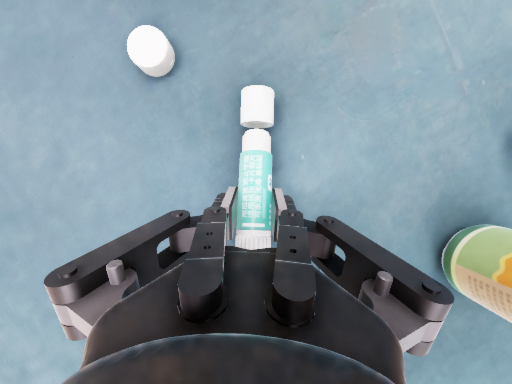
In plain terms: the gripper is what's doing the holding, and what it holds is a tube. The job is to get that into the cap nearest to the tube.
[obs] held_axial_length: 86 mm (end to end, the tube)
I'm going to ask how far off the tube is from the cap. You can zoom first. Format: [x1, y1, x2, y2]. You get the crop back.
[190, 100, 330, 240]
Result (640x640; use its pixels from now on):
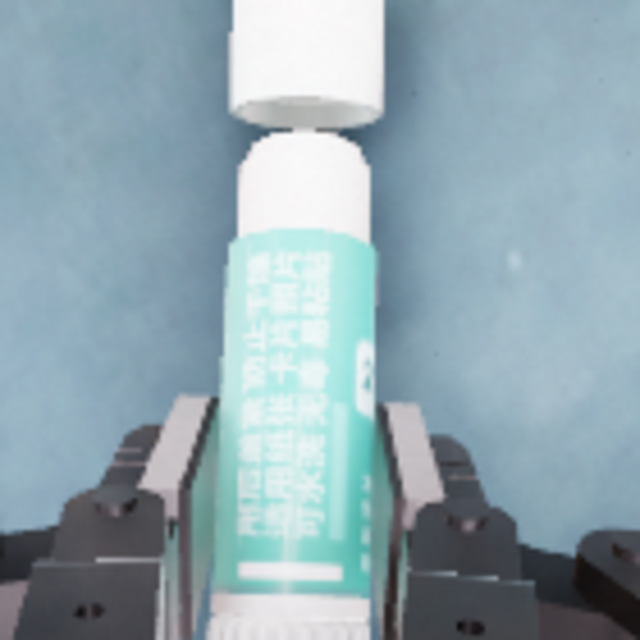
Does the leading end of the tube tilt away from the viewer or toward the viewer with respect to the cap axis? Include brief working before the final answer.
If it were straight, the tube would be seen about 80° from end-on
It's seen about 65° from end-on
Its rear end leans 80 - 65 = 15° toward the viewer, so its leading end points away from the viewer
=> Away
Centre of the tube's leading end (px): [305, 156]
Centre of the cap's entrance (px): [306, 114]
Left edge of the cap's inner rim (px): [240, 113]
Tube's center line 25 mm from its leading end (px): [300, 302]
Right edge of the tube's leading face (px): [362, 158]
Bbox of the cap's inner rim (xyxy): [241, 99, 370, 128]
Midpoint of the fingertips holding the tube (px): [295, 473]
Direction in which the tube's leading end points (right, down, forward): [0.03, -0.98, 0.18]
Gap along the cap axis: 7.5 mm
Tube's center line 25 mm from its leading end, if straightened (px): [302, 308]
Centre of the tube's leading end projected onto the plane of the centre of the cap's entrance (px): [306, 110]
